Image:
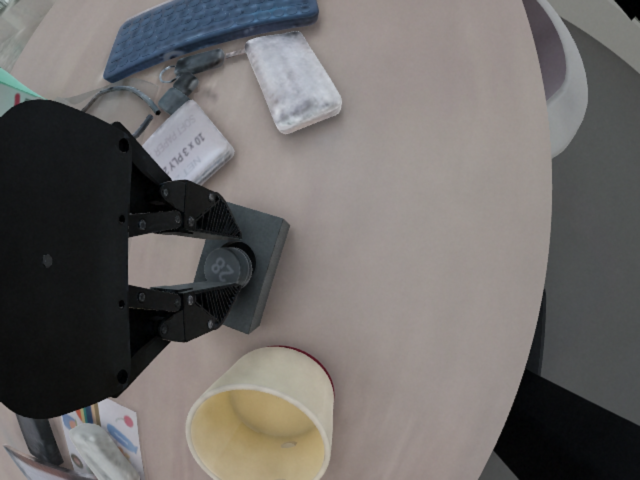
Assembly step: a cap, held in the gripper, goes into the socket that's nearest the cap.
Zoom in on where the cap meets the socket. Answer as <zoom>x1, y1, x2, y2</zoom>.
<zoom>180, 200, 290, 310</zoom>
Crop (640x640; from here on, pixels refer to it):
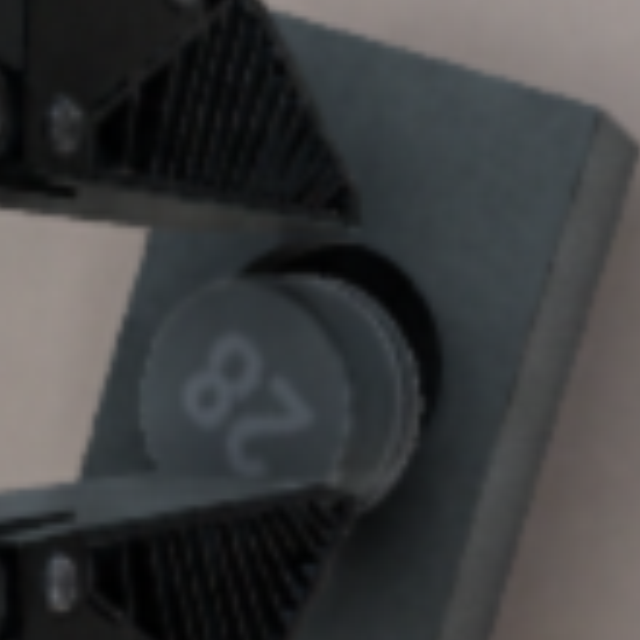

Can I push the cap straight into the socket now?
No. Tilt the cap's tail end 9 degrees closer to the camera, pivoting on its leading end. Shift the cap 0.43 cm up in the image. Then push it straight in.
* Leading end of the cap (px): (310, 400)
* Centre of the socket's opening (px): (319, 365)
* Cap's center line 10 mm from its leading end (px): (270, 402)
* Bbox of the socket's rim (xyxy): [202, 237, 442, 494]
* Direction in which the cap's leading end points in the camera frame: [0.20, 0.06, 0.98]
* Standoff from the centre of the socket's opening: 0.39 cm
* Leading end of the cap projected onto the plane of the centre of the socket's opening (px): (320, 400)
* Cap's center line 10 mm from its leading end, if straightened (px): (282, 400)
